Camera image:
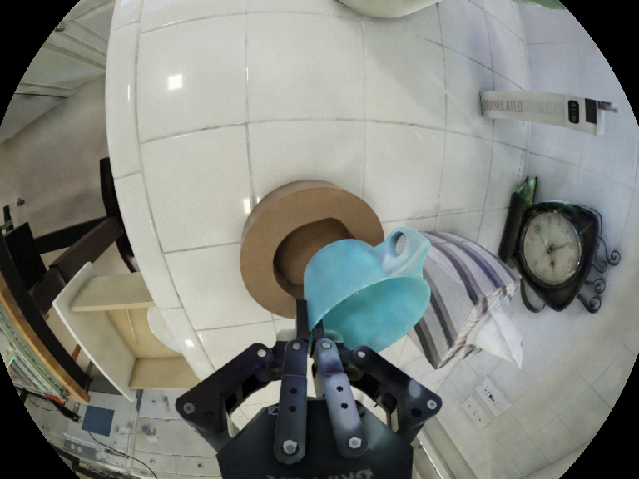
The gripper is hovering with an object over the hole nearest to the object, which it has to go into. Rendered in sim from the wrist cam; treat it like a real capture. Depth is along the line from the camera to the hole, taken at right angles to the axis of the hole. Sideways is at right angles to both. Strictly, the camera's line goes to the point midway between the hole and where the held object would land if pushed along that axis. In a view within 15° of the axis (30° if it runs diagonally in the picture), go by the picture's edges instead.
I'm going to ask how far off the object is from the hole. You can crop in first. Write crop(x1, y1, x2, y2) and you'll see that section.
crop(240, 180, 420, 360)
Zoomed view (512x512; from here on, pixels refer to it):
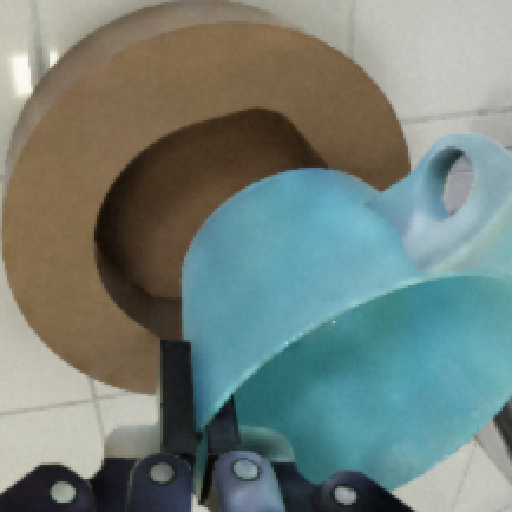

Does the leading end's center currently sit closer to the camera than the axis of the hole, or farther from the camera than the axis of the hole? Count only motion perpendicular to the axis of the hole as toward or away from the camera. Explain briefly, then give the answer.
Leading end at (284, 256), hole at (222, 237)
Gap along the axis ≈ 13.9 mm
Pushed straight in, it lands at (270, 234)
Its miss has a component of 22.5 px farther from the camera
Scale that way ≈ 2.51 px/mm
Offset = 22.5 / 2.51 = 9.0 mm
So: Farther

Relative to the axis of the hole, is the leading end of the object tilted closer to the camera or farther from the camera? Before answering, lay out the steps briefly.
If it were straight, the object would be seen about 38° from end-on
It's seen about 47° from end-on
Its back end leans 47 - 38 = 9° farther from the camera, so its leading end points closer to the camera
So: Closer
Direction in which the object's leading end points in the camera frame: [-0.31, -0.53, 0.79]
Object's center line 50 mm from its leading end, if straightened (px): (352, 357)
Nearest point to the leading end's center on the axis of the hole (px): (234, 260)
